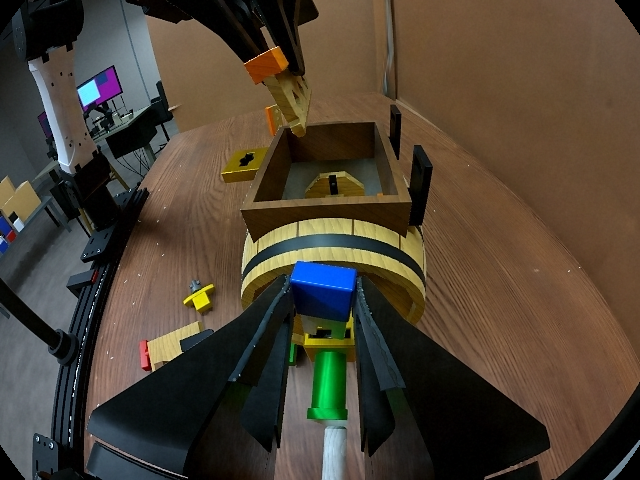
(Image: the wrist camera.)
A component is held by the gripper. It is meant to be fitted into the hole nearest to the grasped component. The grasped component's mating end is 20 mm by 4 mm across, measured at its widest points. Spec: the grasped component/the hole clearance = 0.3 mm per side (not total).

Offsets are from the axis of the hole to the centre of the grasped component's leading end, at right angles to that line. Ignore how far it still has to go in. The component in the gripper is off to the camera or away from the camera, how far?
To the camera, 3.0 mm.
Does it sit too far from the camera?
No.
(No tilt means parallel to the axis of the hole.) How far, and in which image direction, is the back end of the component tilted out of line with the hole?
5° to the right
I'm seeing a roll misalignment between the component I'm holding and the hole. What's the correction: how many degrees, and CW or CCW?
9° CCW
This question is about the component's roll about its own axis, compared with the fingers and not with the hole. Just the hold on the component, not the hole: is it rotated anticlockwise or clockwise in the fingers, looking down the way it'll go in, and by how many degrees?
Clockwise, 10°
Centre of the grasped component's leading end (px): [324, 335]
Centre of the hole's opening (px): [329, 333]
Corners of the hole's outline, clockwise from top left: [310, 328], [350, 328], [350, 337], [309, 337]
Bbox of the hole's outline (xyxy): [309, 328, 350, 337]
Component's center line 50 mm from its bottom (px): [323, 275]
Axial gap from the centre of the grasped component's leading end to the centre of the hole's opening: 0.58 cm
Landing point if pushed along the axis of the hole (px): [325, 339]
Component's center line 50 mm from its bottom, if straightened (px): [310, 277]
